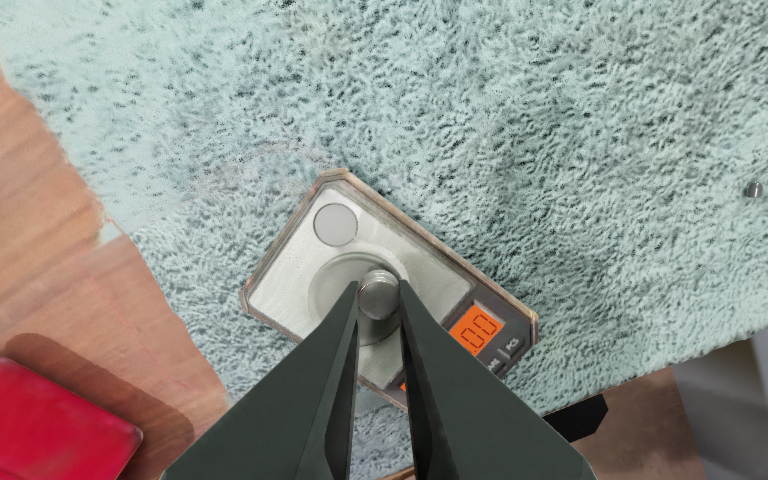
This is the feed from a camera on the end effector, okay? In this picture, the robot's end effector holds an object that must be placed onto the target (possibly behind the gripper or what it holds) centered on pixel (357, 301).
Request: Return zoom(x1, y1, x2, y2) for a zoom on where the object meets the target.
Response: zoom(280, 120, 530, 370)
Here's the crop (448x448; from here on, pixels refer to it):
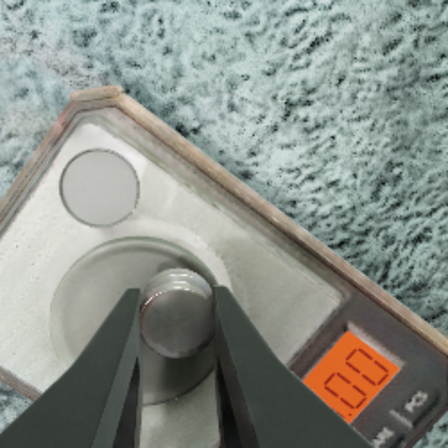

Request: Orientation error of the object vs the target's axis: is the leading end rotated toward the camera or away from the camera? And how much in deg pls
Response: Toward, 3°

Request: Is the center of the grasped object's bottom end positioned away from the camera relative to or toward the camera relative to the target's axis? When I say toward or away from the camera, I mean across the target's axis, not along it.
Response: Toward

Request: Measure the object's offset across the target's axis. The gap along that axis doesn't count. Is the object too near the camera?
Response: Yes

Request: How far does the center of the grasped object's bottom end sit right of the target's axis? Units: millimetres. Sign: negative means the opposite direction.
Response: 9

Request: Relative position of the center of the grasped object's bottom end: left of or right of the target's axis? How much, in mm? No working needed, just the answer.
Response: Right, 9 mm
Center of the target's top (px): (138, 325)
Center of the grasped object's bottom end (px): (177, 301)
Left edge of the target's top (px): (48, 316)
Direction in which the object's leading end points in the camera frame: [-0.01, -0.28, 0.96]
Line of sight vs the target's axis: 26°
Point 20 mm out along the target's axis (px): (130, 366)
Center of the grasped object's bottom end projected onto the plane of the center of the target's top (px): (177, 287)
